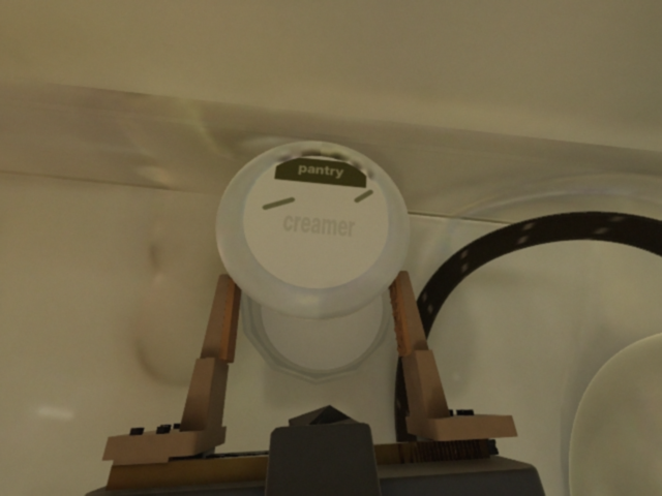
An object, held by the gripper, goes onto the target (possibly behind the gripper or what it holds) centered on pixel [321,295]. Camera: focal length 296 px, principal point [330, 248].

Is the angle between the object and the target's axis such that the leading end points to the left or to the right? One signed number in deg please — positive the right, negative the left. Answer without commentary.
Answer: 0
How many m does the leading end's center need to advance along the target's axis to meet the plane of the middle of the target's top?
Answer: Hard to tell from nearly end-on: probably 0.0010 to 0.0170 m. A side view would settle it.
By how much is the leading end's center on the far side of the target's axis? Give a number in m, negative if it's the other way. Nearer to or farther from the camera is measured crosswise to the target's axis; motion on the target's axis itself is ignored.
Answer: 0.0306
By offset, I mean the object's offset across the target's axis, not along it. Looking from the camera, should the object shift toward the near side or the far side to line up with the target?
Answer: Near side
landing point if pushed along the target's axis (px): [315, 236]
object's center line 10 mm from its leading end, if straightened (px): [316, 224]
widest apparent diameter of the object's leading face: 177 px
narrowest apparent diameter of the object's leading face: 163 px
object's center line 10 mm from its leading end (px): [316, 224]
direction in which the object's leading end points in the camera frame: [-0.06, 0.30, 0.95]
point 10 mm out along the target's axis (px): [322, 291]
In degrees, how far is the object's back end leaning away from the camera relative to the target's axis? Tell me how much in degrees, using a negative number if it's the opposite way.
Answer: -1
